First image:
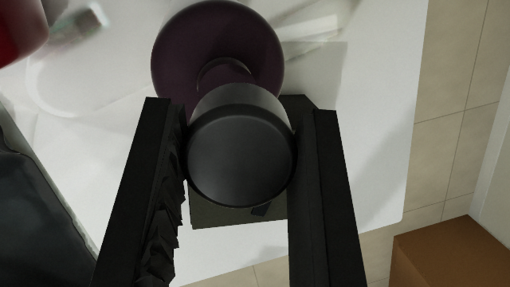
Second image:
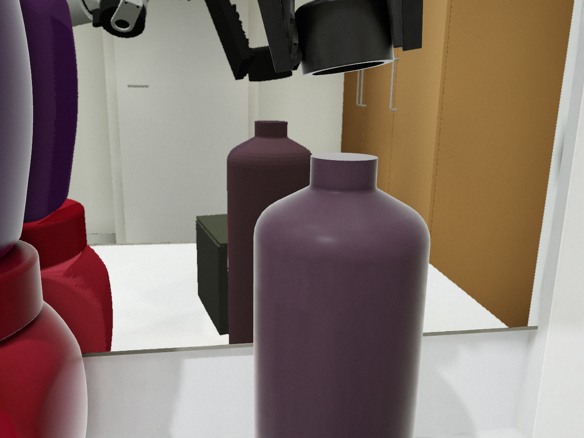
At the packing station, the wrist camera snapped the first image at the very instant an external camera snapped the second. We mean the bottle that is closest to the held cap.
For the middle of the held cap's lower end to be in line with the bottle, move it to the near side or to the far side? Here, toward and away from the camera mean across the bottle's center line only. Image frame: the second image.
Far side
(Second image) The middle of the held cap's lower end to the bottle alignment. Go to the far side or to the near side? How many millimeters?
1.6 mm to the far side
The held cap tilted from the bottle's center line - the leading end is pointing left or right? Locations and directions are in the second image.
Right
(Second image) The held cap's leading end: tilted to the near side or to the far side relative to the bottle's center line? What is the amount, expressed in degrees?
2 degrees to the near side
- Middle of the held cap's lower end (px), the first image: [240, 130]
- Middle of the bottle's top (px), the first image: [228, 93]
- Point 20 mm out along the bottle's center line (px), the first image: [234, 111]
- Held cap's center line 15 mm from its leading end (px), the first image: [239, 150]
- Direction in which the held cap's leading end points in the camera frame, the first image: [-0.03, -0.45, 0.89]
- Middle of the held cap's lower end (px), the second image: [347, 68]
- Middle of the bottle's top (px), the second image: [344, 156]
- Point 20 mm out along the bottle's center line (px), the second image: [346, 103]
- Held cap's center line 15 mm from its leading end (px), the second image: [342, 26]
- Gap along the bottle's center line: 32.7 mm
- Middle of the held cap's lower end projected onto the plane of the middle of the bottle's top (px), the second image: [344, 156]
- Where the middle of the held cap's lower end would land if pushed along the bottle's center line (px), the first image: [227, 96]
